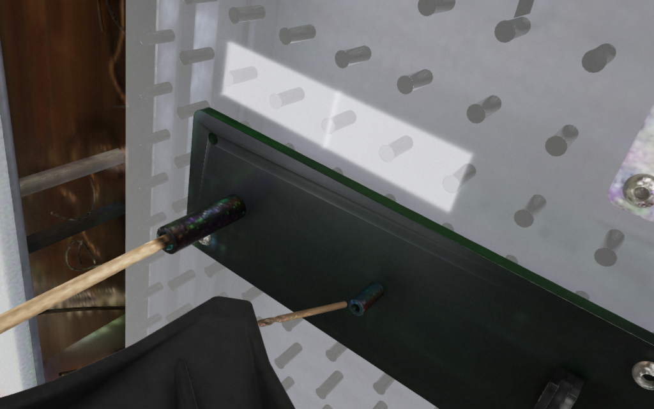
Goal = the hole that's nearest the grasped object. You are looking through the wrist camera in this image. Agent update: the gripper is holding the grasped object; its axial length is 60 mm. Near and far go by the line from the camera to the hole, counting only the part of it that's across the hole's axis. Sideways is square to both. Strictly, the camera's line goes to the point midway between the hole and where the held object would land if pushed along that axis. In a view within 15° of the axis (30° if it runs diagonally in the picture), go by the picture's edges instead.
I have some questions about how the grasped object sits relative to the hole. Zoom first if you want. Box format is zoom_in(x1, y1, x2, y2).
zoom_in(290, 280, 390, 380)
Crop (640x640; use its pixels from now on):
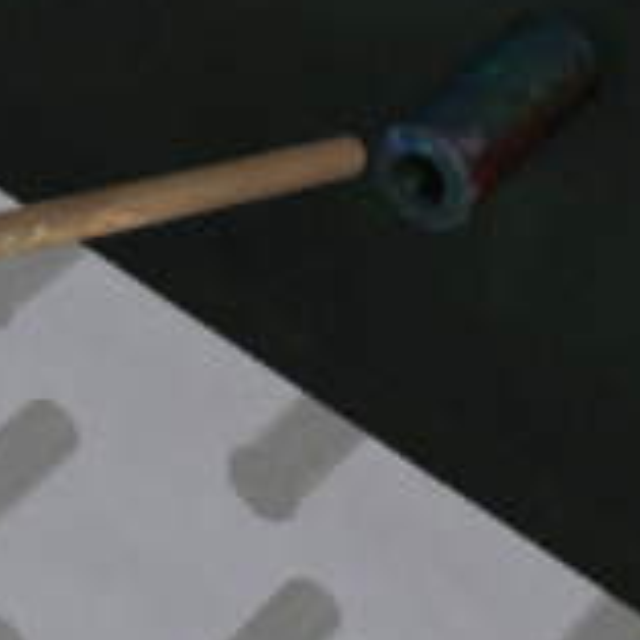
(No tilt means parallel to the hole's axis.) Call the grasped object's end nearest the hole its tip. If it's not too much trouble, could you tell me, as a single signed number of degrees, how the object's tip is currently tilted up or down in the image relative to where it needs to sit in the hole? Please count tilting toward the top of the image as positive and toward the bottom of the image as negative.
-19°
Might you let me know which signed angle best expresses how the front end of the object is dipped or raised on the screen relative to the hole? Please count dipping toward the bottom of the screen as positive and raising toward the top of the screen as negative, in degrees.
+19°
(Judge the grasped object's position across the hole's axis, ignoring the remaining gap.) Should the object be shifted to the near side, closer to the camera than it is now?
Yes
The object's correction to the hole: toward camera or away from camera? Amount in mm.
Toward camera, 0.9 mm.
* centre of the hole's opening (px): x=419, y=179
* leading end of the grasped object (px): x=353, y=155
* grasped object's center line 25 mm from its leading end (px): x=6, y=234
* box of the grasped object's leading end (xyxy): [338, 134, 367, 175]
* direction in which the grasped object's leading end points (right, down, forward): [0.72, -0.04, 0.69]
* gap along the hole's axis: 1.8 mm
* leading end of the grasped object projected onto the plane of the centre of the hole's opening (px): x=370, y=140
